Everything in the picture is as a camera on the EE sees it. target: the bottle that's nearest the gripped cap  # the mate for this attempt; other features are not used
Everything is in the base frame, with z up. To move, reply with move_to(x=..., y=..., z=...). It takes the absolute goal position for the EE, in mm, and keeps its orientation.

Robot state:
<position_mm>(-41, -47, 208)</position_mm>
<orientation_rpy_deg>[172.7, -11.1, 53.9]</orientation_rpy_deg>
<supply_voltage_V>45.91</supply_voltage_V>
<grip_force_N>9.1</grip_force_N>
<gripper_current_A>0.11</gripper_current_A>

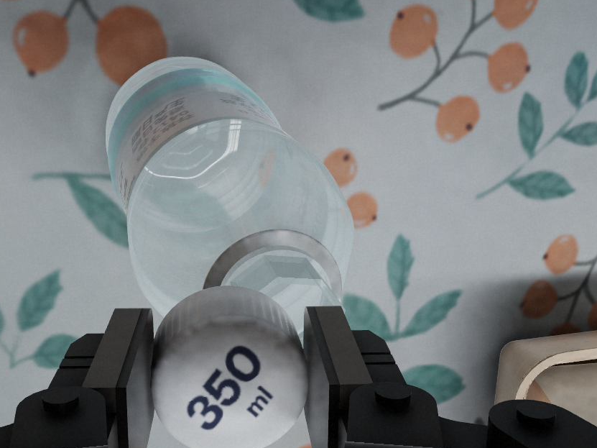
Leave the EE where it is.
move_to(x=-41, y=-47, z=208)
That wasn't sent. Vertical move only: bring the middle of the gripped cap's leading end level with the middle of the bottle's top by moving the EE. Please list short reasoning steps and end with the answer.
Now at (-41, -47, 208)
Move by (0, 0, -4)
x: -41 + 0 = -41
y: -47 + 0 = -47
z: 208 - 4 = 204
Final answer: move_to(x=-41, y=-47, z=204)
